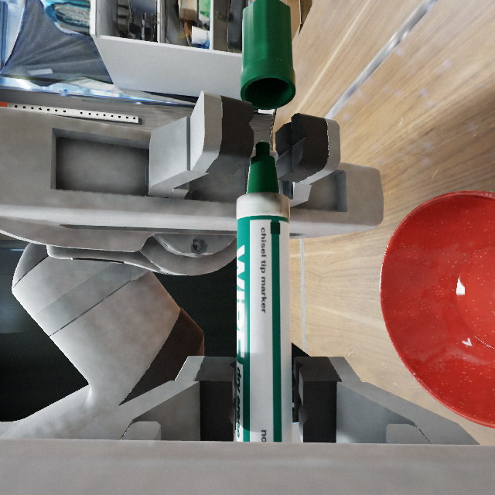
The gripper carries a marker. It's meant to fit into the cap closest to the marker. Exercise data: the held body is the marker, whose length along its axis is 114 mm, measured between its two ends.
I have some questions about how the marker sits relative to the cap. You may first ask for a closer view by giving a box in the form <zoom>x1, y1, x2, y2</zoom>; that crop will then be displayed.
<zoom>150, 40, 370, 260</zoom>
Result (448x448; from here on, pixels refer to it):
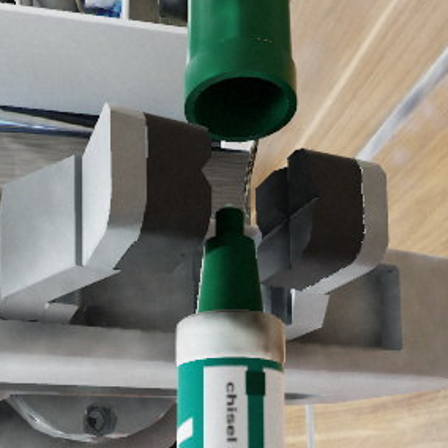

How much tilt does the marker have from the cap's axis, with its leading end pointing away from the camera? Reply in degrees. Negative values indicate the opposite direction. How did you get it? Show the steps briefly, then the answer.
Leading end at (229, 202)
30 mm back along its center line: (230, 387)
If it were straight, that would be at (233, 387)
The difference has a component of 0.3 px nearer to the camera
At about 1.0 px/mm, that's 0.3 / 1.0 = 0.3 mm
Its rear end leans asin(0.3 / 30) = 1° that way, so its leading end points further from the camera
=> 1

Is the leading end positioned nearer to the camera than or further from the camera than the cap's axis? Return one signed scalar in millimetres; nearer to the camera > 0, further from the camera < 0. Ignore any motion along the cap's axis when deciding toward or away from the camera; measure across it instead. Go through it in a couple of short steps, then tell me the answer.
Leading end at (229, 202), cap at (240, 109)
Gap along the axis ≈ 13.4 mm
Pushed straight in, it lands at (227, 122)
Its miss has a component of 12.6 px further from the camera
Scale that way ≈ 3.9 px/mm
Offset = 12.6 / 3.9 = 3.2 mm
=> -3.2
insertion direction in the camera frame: [-0.01, -1.00, 0.10]
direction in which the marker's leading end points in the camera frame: [0.00, -0.99, 0.10]
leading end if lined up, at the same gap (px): (242, 191)
